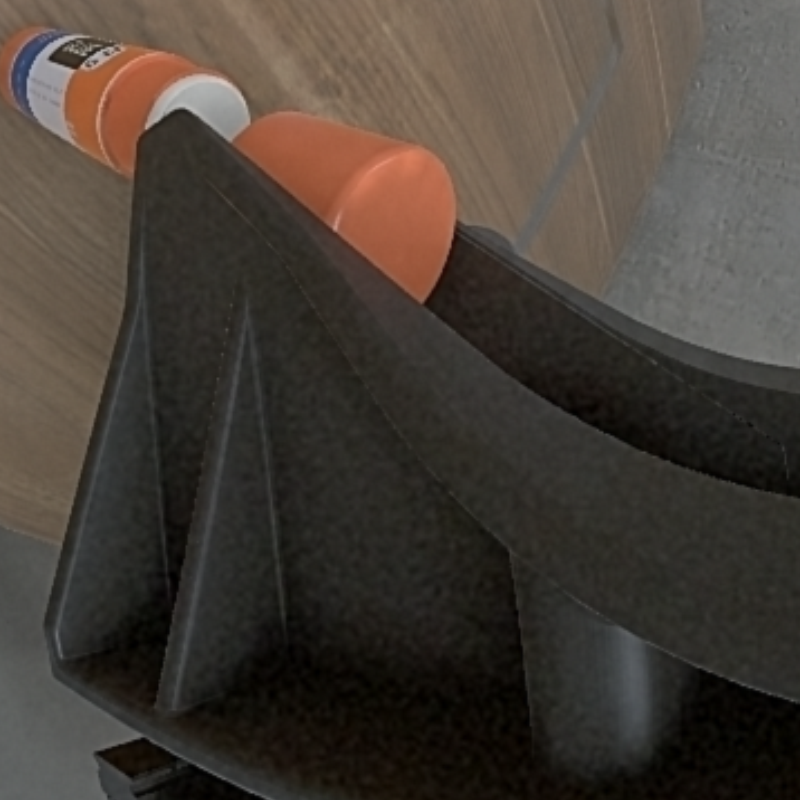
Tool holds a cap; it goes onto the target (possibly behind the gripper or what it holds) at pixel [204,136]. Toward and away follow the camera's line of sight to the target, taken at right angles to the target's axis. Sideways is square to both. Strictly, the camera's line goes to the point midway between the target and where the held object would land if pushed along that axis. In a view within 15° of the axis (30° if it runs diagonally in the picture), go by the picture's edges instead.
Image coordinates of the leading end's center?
x=276, y=199
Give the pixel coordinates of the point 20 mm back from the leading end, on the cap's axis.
x=373, y=241
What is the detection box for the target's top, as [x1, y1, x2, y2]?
[150, 76, 253, 195]
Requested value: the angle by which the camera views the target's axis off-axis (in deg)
36 degrees
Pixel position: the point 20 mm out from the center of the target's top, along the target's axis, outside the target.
x=272, y=162
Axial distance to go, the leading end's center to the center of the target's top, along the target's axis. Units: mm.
26 mm
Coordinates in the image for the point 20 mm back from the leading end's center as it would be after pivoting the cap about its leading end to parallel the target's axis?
x=373, y=240
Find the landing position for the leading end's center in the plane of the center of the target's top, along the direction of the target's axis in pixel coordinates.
x=186, y=158
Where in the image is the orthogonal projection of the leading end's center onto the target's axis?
x=297, y=172
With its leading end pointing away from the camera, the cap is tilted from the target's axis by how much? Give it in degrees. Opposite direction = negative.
0
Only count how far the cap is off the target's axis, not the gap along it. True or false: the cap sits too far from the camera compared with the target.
False
